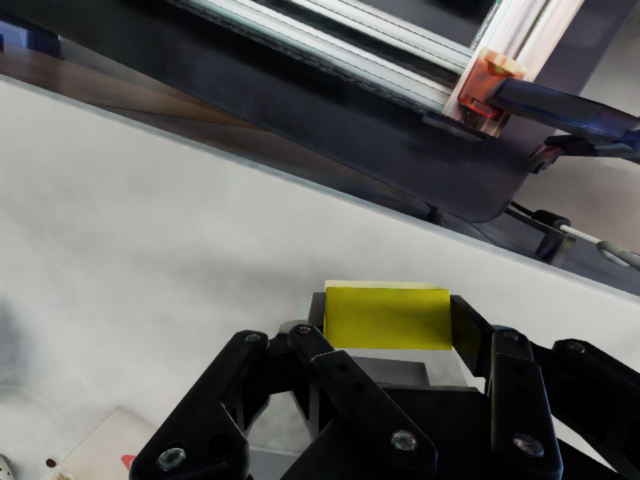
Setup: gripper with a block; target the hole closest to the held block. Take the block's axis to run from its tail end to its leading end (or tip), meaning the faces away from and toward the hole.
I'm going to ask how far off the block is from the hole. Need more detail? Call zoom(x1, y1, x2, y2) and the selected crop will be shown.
zoom(300, 250, 530, 480)
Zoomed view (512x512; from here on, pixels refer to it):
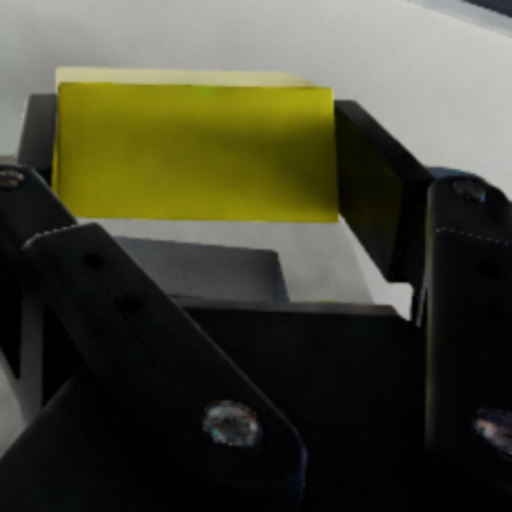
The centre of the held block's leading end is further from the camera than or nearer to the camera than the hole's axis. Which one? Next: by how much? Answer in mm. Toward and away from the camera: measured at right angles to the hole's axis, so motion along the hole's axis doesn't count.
7.2 mm nearer
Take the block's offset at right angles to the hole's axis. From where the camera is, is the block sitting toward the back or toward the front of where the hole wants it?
front
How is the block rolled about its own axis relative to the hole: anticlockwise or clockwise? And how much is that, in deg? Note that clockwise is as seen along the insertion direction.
9° anticlockwise
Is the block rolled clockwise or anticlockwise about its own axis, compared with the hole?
anticlockwise
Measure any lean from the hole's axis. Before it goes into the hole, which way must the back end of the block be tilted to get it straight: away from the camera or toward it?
The back end must be tilted 17° toward the camera.
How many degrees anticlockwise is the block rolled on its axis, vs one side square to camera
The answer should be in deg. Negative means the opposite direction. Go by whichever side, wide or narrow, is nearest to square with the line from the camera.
11
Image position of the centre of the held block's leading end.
(184, 201)
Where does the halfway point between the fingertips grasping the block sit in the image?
(183, 124)
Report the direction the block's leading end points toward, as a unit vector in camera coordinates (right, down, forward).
[-0.02, 1.00, -0.02]
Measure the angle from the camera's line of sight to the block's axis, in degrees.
73
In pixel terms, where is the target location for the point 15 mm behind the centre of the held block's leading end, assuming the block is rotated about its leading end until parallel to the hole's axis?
(186, 144)
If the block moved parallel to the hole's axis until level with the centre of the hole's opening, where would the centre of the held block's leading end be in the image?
(181, 300)
